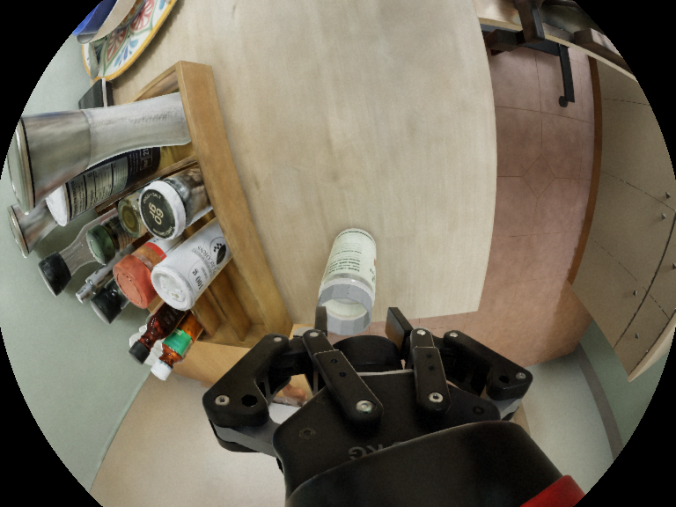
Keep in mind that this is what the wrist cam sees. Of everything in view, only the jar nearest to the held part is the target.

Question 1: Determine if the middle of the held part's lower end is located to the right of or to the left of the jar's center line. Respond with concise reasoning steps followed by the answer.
Leading end at [360, 358], jar at [343, 317]
Gap along the axis ≈ 36.4 mm
Pushed straight on, it lands at [363, 317]
Its miss has a component of 20.3 px to the right
Scale that way ≈ 1.34 px/mm
Offset = 20.3 / 1.34 = 15.1 mm
Final answer: right

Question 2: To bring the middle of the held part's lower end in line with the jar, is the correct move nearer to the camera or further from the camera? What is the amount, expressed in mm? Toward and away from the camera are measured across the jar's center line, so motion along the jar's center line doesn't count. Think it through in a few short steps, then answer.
Leading end at [360, 358], jar at [343, 317]
Gap along the axis ≈ 36.4 mm
Pushed straight on, it lands at [363, 317]
Its miss has a component of 2.2 px nearer to the camera
Scale that way ≈ 0.9 px/mm
Offset = 2.2 / 0.9 = 2.4 mm
Final answer: 2.4 mm further

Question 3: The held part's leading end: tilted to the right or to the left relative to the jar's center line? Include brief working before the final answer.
Leading end at [360, 358]
10 mm back along its center line: [362, 371]
If it were straight, that would be at [359, 371]
The difference has a component of 2.9 px to the right
At about 1.64 px/mm, that's 2.9 / 1.64 = 1.8 mm
Its back end leans asin(1.8 / 10) = 10° that way, so its leading end points to the left
Final answer: left

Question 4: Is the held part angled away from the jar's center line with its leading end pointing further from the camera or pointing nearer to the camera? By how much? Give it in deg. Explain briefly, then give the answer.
Leading end at [360, 358]
10 mm back along its center line: [362, 371]
If it were straight, that would be at [359, 371]
The difference has a component of 0.2 px nearer to the camera
At about 0.8 px/mm, that's 0.2 / 0.8 = 0.2 mm
Its back end leans asin(0.2 / 10) = 1° that way, so its leading end points further from the camera
Final answer: 1 deg further
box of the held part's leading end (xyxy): [322, 334, 398, 377]
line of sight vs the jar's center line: 48 deg
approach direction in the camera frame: [0.13, -0.52, 0.84]
